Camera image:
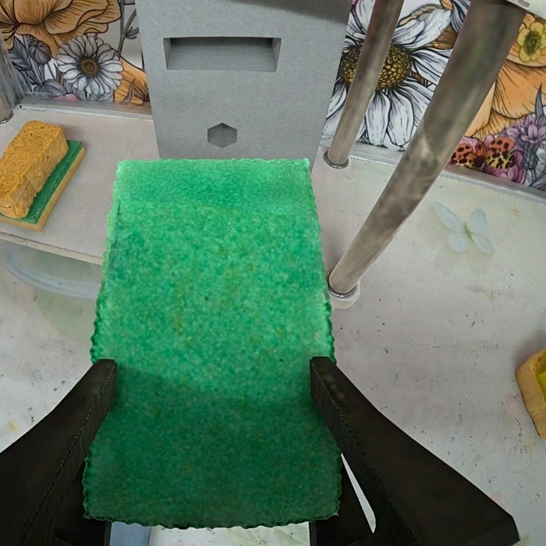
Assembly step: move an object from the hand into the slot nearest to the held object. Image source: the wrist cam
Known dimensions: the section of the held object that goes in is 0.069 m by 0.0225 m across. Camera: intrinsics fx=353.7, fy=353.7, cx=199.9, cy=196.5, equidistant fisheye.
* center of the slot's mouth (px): [222, 54]
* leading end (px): [212, 175]
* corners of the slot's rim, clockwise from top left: [162, 37], [281, 37], [277, 72], [166, 72]
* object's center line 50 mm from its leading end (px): [212, 307]
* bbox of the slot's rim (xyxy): [162, 37, 281, 72]
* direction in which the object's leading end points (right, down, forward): [0.02, -0.85, 0.53]
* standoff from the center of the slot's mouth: 108 mm
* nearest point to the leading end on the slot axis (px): [224, 189]
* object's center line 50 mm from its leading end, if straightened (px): [209, 301]
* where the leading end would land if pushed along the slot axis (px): [214, 42]
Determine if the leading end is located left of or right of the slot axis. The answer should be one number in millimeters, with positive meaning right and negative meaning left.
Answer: -5
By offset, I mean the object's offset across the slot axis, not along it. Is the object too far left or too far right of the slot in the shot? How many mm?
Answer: Left, 5 mm
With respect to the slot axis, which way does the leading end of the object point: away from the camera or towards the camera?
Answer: towards
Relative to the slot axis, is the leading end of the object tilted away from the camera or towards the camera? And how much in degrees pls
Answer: towards, 6°
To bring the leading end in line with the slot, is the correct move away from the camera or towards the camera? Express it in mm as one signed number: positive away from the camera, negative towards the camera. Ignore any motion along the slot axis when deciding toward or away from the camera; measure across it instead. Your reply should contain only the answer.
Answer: 8
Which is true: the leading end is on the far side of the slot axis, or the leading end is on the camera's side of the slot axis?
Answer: camera's side
